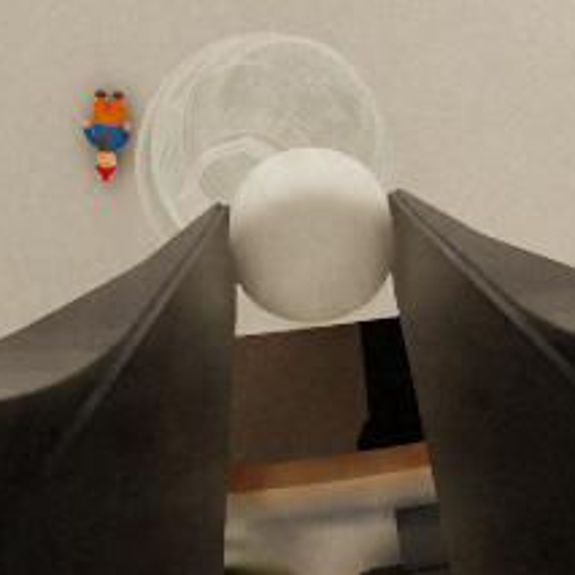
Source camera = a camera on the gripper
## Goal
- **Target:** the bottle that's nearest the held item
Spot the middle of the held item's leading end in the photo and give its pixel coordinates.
(310,224)
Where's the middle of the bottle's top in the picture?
(239,205)
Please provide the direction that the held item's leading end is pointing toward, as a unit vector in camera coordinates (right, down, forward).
[-0.01, -0.35, 0.94]
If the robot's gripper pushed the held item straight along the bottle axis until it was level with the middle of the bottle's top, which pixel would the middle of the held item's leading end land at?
(310,216)
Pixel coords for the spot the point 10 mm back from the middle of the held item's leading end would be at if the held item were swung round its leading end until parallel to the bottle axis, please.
(308,240)
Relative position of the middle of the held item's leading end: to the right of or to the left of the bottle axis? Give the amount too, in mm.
13.1 mm right
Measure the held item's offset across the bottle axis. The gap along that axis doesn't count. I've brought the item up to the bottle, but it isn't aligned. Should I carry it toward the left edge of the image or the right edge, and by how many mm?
The left edge, 13.1 mm
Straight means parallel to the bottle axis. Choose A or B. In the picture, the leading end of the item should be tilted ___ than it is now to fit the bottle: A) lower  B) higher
A
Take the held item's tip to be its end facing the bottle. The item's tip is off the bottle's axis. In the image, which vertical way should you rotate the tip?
Down
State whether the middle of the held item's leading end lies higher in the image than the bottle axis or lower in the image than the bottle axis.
lower
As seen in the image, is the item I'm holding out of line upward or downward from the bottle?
downward
